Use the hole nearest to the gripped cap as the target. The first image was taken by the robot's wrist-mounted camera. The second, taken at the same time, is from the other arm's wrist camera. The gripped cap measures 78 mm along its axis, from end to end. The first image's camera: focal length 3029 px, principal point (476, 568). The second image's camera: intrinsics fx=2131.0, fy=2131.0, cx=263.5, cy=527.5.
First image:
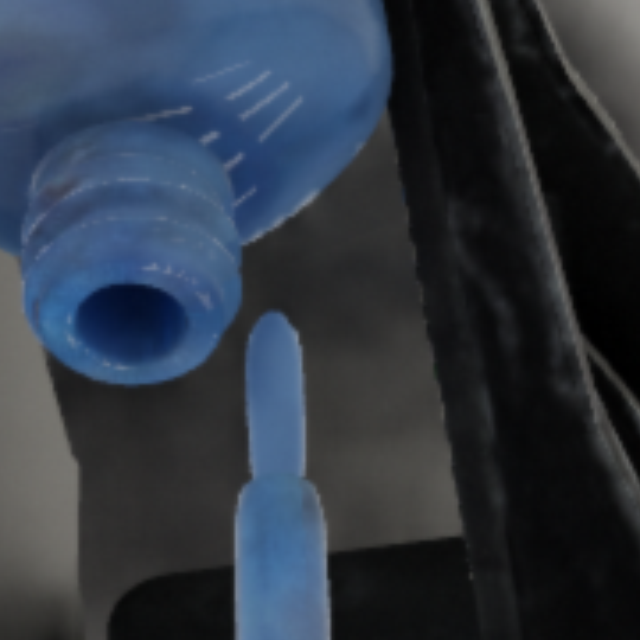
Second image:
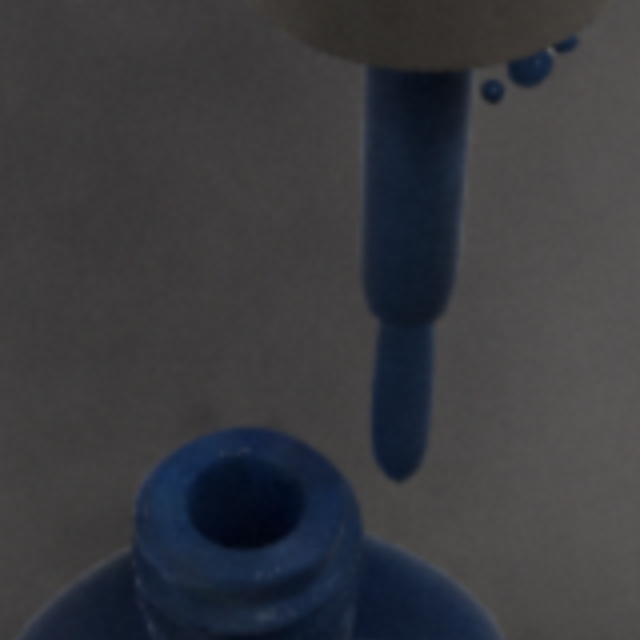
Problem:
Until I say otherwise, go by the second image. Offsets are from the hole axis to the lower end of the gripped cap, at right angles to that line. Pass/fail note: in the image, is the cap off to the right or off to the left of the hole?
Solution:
Off to the right
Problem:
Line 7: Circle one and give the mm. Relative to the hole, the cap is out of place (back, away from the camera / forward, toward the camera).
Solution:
Back, away from the camera, 0.8 mm
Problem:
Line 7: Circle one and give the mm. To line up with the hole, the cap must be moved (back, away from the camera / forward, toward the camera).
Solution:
Forward, toward the camera, 0.8 mm
